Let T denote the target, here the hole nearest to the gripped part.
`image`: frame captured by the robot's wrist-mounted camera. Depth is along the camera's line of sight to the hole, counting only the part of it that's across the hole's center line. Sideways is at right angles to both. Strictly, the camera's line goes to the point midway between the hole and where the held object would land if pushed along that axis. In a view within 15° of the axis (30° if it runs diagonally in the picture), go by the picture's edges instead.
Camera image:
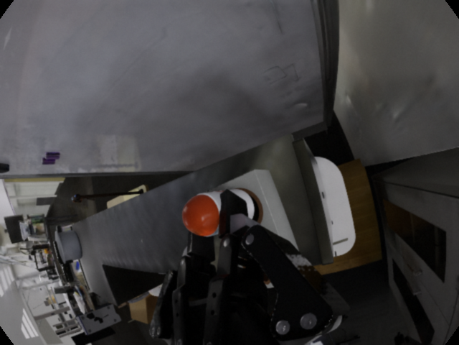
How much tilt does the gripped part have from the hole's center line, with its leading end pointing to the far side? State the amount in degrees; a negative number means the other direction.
-5
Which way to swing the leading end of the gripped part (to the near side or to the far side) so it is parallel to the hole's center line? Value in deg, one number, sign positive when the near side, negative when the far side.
-5
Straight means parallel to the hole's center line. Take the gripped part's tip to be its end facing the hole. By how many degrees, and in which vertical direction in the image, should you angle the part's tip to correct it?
5° up
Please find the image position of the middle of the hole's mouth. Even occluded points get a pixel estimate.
(240,211)
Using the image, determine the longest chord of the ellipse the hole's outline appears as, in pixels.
39 px
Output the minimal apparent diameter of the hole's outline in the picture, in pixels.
35 px
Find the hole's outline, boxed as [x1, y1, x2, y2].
[223, 192, 259, 230]
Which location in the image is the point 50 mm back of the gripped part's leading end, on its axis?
(199,215)
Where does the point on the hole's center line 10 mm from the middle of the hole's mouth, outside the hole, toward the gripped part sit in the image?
(235,213)
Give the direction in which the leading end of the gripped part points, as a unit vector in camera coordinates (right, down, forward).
[0.57, 0.05, 0.82]
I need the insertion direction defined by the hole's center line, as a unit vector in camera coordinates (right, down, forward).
[0.47, 0.00, 0.88]
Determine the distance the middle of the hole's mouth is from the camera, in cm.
17.6 cm
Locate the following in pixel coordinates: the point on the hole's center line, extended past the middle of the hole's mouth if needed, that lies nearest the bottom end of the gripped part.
(238,212)
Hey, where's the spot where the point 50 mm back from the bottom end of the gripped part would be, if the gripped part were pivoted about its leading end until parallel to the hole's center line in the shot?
(205,220)
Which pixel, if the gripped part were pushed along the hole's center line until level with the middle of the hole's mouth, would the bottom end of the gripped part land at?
(239,207)
